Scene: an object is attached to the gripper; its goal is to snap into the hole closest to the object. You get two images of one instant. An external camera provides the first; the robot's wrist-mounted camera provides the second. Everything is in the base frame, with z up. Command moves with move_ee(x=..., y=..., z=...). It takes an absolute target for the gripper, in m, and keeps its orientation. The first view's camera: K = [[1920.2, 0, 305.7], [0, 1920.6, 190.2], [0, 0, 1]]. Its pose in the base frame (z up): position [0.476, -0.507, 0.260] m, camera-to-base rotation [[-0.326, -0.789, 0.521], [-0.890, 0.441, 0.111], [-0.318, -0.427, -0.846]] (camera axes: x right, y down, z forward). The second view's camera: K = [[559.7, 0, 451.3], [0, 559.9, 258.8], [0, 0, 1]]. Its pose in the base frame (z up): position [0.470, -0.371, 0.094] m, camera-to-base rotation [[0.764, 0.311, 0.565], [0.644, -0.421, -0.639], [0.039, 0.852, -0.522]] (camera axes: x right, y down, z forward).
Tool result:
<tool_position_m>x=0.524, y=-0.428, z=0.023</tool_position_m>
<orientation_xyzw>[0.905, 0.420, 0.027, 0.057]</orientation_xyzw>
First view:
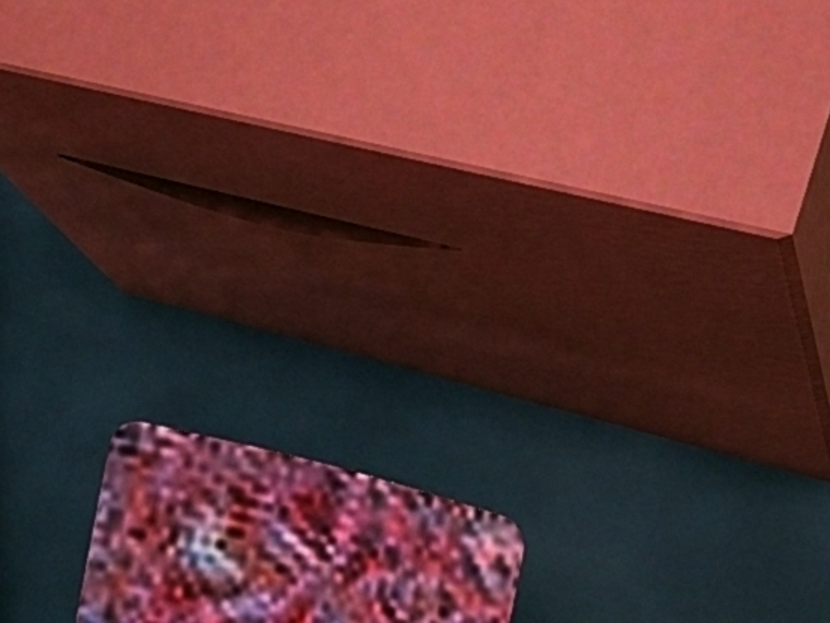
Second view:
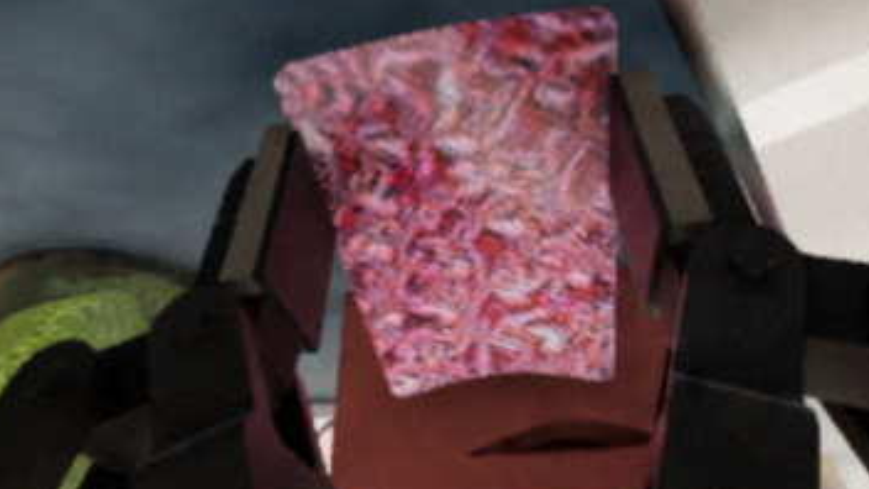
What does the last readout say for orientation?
[0.905, 0.420, 0.027, 0.057]

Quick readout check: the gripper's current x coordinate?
0.524

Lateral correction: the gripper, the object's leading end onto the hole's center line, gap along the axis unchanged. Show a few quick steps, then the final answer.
Now at x=0.524, y=-0.428, z=0.023
Move by x=0.011, y=0.013, z=0.008
x: 0.524 + 0.011 = 0.535
y: -0.428 + 0.013 = -0.415
z: 0.023 + 0.008 = 0.031
Answer: move_ee(x=0.535, y=-0.415, z=0.031)
